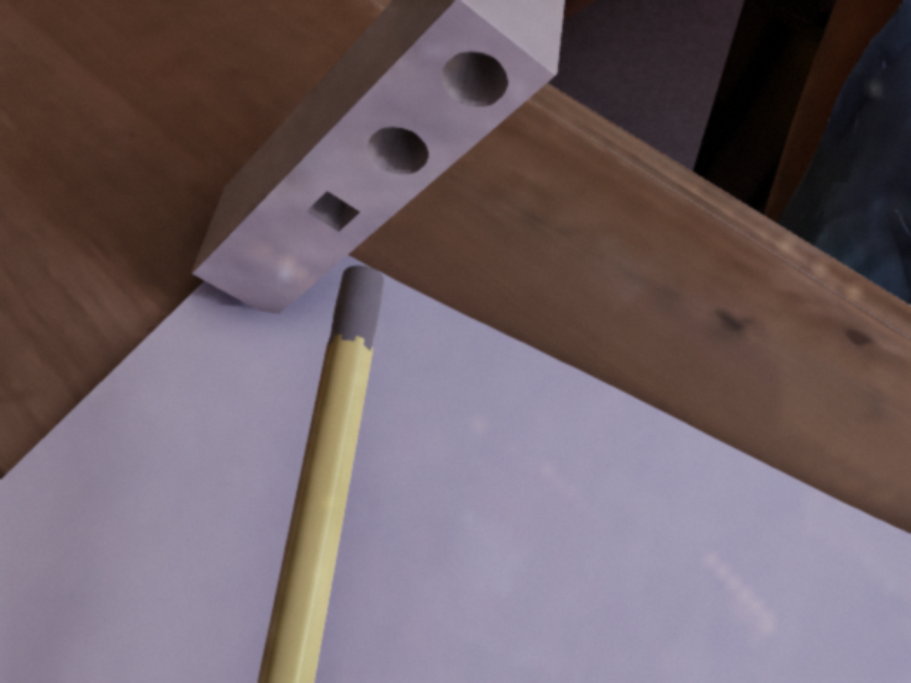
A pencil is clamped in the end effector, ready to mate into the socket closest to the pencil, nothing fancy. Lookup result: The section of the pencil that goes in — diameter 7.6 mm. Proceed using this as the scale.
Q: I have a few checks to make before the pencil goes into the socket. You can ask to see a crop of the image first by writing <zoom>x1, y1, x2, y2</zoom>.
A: <zoom>170, 50, 590, 470</zoom>
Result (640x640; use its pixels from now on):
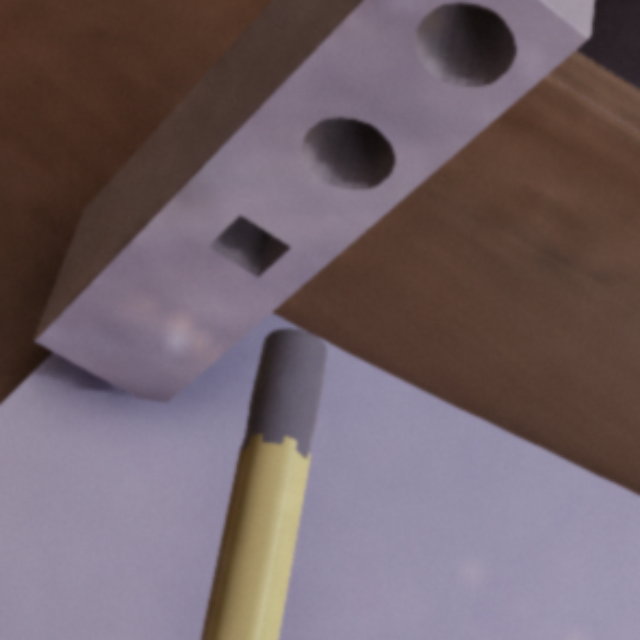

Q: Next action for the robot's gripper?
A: Swing the pencil's tail end 2.5° left and 6.0° towards the camera, pivoting on its leading end. Move the pencil 2.6 mm away from the camera. Then slide it straight in.
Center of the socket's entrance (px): (348, 154)
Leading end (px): (296, 343)
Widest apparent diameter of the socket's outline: 96 px
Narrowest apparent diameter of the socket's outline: 69 px
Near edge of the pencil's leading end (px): (300, 325)
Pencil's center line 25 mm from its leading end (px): (258, 540)
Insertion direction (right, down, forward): [0.13, -0.78, 0.61]
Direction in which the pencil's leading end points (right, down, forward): [0.11, -0.85, 0.52]
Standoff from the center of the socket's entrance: 34.8 mm
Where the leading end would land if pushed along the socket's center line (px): (347, 138)
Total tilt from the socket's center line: 6.6°
